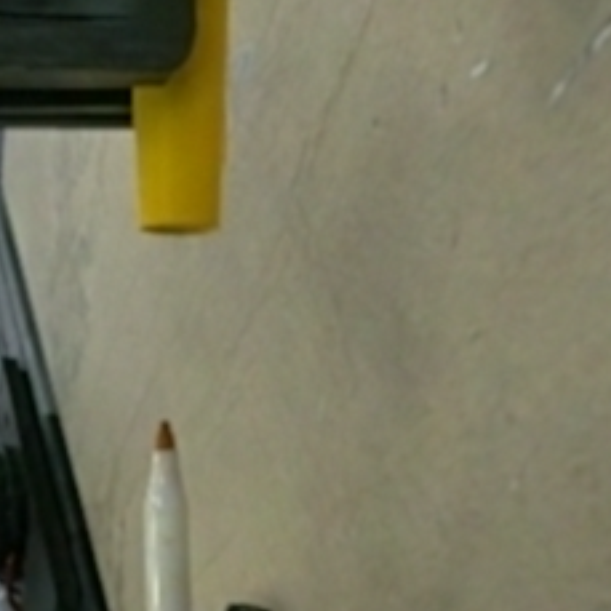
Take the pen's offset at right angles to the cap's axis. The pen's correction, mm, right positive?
2.3 mm
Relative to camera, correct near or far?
Near
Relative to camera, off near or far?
Far
